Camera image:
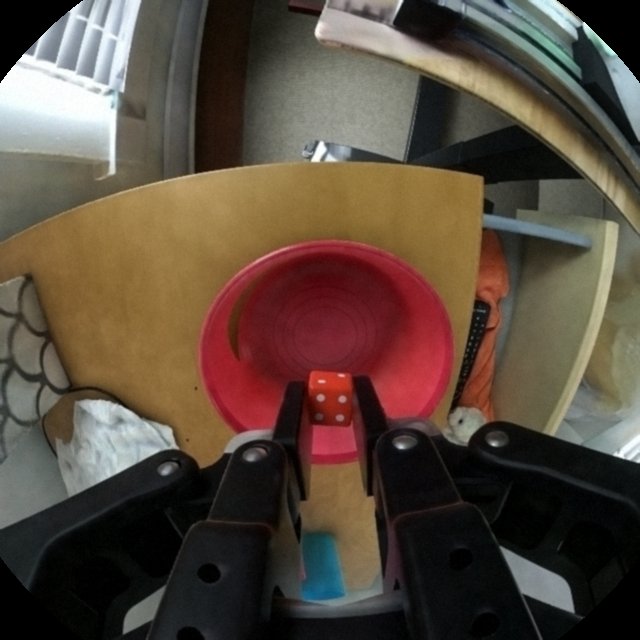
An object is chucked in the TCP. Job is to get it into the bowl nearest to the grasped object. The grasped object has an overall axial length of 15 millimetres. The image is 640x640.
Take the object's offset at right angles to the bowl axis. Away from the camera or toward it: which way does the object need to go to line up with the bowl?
away
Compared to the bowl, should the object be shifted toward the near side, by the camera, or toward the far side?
Toward the far side, 8.3 mm.
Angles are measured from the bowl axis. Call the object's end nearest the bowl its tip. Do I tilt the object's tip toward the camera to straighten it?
Yes.
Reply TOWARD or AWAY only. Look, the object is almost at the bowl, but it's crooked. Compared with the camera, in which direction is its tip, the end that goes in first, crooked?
AWAY
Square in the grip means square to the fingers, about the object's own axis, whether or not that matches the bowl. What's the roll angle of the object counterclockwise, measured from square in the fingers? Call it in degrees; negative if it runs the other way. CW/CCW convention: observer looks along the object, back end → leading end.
-10
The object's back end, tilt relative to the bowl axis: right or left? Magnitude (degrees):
1 degree left
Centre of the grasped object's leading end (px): (329, 389)
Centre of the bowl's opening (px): (330, 380)
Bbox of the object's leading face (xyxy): [308, 369, 351, 408]
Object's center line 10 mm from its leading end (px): (330, 401)
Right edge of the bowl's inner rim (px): (451, 363)
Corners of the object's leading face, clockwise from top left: (310, 369), (351, 372), (347, 408), (308, 406)
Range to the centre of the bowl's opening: 12.4 cm
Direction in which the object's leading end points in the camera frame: [0.01, -0.15, 0.99]
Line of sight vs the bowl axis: 35 degrees
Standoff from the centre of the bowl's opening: 18.0 mm
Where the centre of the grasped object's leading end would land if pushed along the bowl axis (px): (327, 364)
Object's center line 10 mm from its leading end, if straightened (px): (331, 406)
